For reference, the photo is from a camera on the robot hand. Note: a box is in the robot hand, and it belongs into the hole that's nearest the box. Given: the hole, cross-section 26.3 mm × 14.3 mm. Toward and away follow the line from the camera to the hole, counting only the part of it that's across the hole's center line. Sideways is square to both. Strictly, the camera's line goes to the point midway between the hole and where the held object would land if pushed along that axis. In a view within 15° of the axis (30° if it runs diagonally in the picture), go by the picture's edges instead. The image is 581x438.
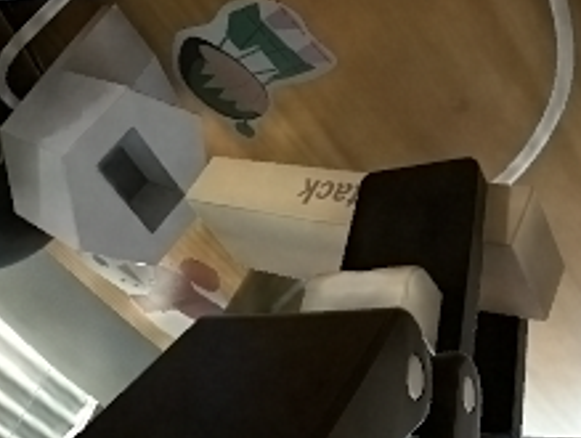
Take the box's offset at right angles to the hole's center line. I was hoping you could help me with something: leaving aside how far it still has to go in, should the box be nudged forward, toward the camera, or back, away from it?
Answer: forward
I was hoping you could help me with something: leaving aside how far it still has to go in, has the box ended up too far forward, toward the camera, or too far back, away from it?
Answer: back
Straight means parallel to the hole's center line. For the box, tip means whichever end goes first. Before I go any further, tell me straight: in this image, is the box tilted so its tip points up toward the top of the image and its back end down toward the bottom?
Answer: No
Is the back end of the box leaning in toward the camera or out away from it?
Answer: away
